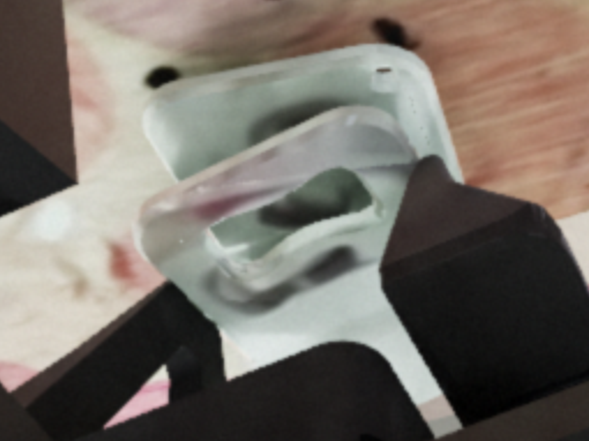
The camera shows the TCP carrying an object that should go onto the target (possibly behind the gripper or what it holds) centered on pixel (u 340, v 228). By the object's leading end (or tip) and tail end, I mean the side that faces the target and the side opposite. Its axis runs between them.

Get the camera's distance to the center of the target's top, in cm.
22.5 cm
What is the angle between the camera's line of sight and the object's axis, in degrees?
51
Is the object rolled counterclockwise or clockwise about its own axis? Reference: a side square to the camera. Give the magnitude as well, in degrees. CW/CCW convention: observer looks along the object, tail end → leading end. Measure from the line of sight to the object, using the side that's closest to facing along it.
17 deg counterclockwise
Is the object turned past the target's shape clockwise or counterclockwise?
counterclockwise
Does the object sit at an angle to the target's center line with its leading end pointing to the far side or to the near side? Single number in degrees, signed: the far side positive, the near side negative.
8
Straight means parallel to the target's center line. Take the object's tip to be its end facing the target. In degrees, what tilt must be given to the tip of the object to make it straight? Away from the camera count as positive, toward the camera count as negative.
-8°
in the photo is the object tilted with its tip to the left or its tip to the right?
left
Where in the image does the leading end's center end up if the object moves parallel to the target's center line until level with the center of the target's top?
(349, 245)
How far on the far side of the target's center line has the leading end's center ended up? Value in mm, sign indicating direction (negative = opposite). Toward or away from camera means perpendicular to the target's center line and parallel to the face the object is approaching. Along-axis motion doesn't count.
6.0
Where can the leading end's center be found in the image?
(350, 282)
